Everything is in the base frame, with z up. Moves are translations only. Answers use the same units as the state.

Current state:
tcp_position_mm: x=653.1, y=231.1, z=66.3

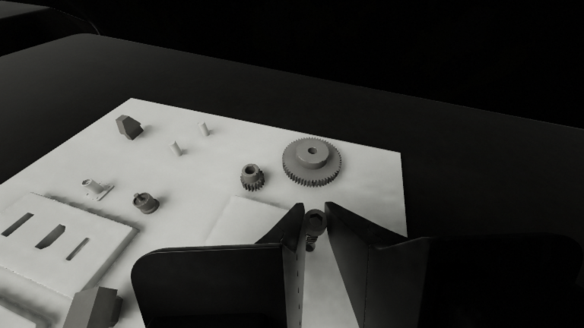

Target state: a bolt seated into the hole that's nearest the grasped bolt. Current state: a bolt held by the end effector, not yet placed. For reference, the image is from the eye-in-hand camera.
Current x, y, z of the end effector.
x=653.1, y=231.1, z=66.3
